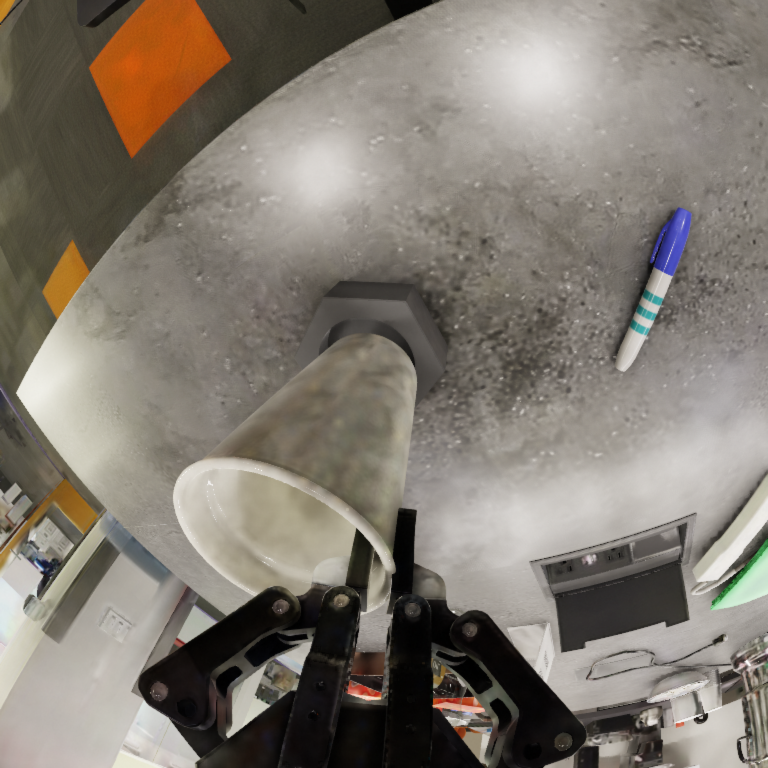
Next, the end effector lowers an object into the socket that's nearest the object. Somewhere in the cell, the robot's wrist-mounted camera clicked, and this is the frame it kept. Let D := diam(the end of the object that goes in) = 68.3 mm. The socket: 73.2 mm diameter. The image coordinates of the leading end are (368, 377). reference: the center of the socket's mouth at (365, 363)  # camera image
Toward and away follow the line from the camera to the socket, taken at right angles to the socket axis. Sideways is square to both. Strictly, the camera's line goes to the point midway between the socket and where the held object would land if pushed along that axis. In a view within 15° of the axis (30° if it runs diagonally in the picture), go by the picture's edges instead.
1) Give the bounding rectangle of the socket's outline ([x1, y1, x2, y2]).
[319, 317, 415, 404]

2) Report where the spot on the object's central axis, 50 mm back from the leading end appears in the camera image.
(347, 418)

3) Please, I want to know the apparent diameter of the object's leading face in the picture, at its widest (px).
96 px

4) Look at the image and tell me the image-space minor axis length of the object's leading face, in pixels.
83 px

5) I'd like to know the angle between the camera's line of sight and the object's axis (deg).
31°

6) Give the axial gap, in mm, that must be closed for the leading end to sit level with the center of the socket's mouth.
26.8 mm

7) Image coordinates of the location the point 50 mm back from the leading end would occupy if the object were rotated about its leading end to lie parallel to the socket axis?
(348, 423)

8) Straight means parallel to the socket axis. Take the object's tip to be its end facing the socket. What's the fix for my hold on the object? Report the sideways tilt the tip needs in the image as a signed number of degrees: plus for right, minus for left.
-2°

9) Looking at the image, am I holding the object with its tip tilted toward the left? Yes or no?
No

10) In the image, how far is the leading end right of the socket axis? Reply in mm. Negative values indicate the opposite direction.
6.2

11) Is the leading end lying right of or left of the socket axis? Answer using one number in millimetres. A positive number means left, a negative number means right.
-6.2

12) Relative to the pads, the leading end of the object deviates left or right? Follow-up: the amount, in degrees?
Right, 7°

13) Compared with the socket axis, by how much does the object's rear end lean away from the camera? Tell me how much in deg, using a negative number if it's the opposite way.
-4

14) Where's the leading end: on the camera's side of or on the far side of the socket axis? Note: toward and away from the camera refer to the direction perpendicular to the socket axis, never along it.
Camera's side

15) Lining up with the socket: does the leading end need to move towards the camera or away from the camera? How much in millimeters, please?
Away, 8.1 mm

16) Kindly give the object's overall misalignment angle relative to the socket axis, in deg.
4°
